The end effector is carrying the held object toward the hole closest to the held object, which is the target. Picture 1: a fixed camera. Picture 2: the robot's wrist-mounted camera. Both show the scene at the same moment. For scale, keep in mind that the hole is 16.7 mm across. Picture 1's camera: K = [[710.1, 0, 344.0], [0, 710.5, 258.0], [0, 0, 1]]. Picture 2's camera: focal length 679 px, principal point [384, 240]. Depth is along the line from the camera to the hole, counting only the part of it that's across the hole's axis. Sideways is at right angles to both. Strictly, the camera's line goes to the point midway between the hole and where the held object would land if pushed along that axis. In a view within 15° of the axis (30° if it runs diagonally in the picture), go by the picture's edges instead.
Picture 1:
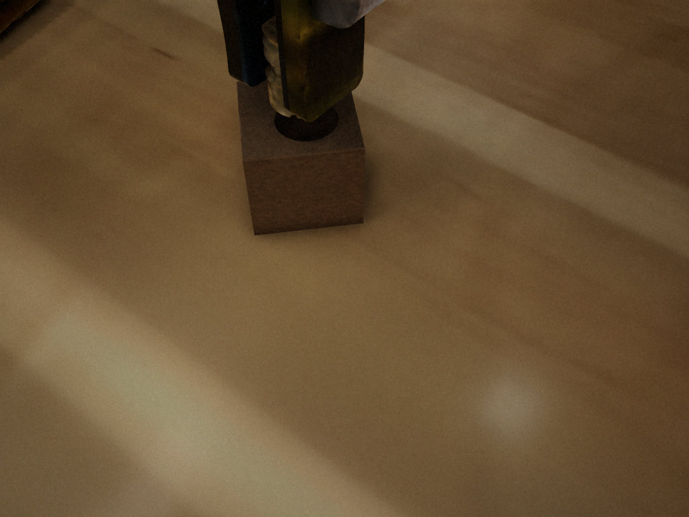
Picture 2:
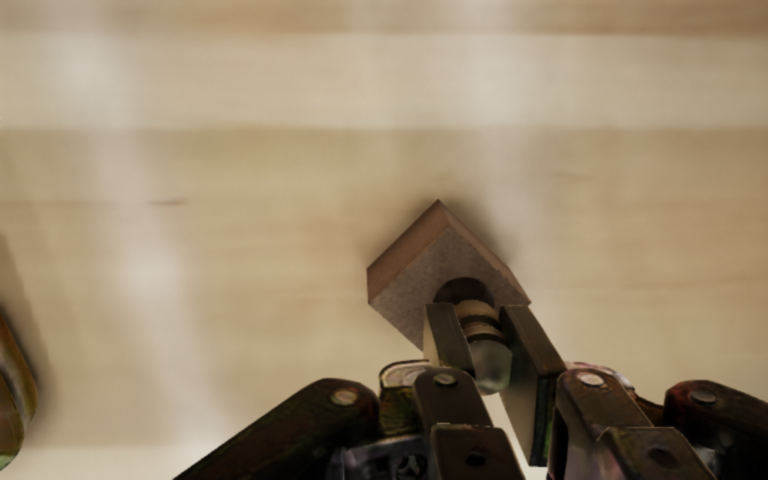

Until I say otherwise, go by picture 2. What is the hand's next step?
Move the held object 2.0 mm toward the viewer. Then guide it straight in.
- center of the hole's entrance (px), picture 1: [306, 119]
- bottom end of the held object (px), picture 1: [300, 100]
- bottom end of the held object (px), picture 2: [468, 325]
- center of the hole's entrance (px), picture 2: [463, 306]
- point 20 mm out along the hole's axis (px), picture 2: [475, 338]
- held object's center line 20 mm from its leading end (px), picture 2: [482, 363]
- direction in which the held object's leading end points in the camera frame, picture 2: [-0.03, -0.32, 0.95]
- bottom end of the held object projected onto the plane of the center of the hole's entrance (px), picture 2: [464, 313]
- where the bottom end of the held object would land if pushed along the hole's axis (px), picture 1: [302, 124]
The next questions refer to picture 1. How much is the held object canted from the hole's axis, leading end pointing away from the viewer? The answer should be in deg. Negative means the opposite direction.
+1
